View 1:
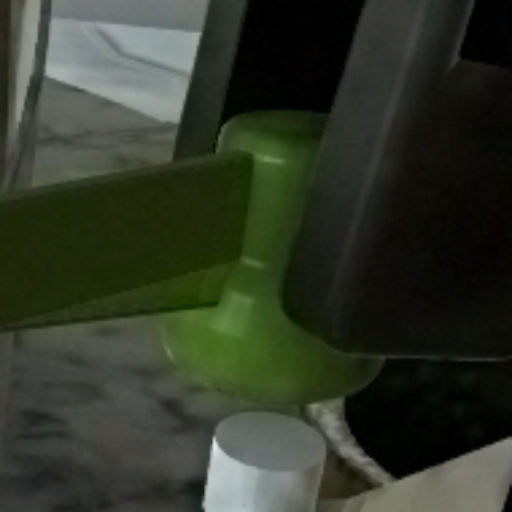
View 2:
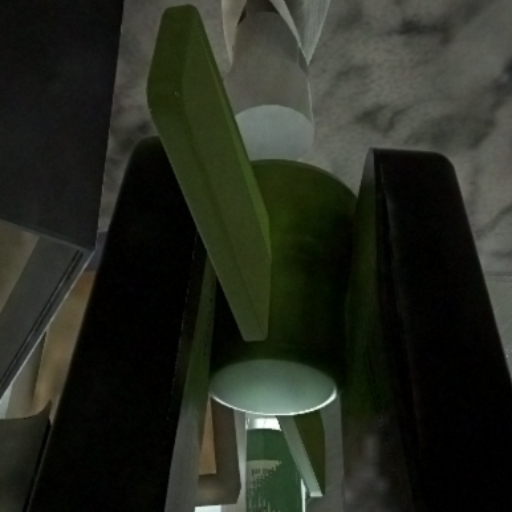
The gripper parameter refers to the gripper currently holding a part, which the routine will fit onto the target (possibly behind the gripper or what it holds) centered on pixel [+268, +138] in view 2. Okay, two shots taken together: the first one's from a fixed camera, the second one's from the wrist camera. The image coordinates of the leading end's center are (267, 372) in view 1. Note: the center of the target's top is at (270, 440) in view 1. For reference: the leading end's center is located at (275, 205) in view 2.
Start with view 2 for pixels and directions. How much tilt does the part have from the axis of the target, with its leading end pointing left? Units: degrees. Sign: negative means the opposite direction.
-4.0
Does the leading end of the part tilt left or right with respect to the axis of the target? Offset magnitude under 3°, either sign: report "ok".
right
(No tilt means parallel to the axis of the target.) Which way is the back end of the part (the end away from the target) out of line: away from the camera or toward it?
Toward it
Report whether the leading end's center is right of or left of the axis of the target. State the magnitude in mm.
0.4 mm right
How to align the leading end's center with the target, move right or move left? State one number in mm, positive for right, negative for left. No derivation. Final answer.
-0.4
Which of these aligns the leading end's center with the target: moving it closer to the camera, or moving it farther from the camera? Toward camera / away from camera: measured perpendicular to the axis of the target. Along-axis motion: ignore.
closer
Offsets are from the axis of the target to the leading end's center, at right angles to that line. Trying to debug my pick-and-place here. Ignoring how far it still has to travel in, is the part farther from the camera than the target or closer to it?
Farther
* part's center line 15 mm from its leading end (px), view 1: (295, 196)
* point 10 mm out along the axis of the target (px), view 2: (271, 213)
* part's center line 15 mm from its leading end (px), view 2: (270, 333)
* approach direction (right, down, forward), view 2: [-0.01, -0.81, 0.58]
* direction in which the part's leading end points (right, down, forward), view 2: [0.06, -0.79, 0.61]
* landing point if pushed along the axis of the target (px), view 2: (273, 151)
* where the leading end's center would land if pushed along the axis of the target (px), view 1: (254, 448)
